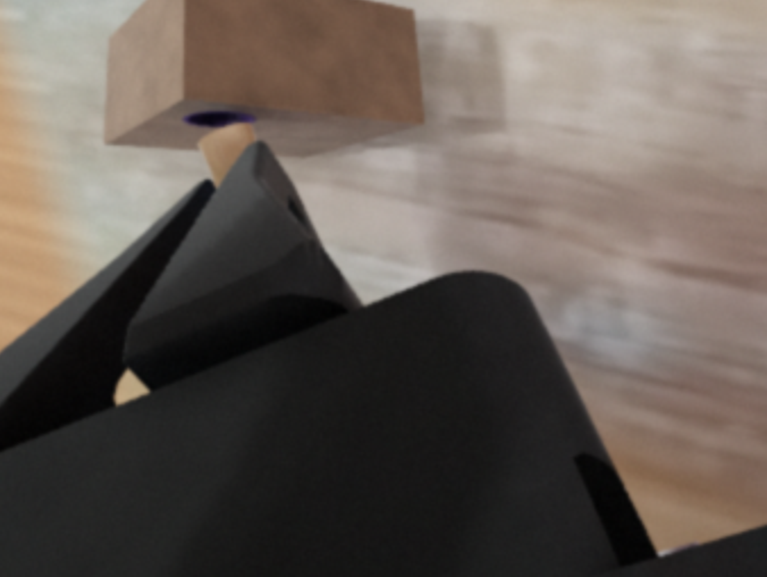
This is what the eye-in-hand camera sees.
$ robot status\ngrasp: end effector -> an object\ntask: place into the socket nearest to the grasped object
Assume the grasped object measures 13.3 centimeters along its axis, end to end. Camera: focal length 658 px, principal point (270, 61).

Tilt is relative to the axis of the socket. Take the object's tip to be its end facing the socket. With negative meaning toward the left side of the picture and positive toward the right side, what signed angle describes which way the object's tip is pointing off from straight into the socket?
-19°
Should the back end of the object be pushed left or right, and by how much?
Left, 19°
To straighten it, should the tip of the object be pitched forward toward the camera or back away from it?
The tip should be pitched forward toward the camera.
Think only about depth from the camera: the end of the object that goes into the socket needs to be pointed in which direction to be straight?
Toward the camera
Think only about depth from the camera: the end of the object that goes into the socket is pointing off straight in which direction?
Away from the camera
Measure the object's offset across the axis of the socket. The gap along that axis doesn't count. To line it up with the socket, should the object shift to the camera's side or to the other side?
the other side
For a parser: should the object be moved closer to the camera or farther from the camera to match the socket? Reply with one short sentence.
It should be moved farther from the camera.
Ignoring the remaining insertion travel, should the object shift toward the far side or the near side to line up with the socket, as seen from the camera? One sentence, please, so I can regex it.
It should shift toward the far side.
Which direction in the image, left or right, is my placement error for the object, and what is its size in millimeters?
Right, 1 mm
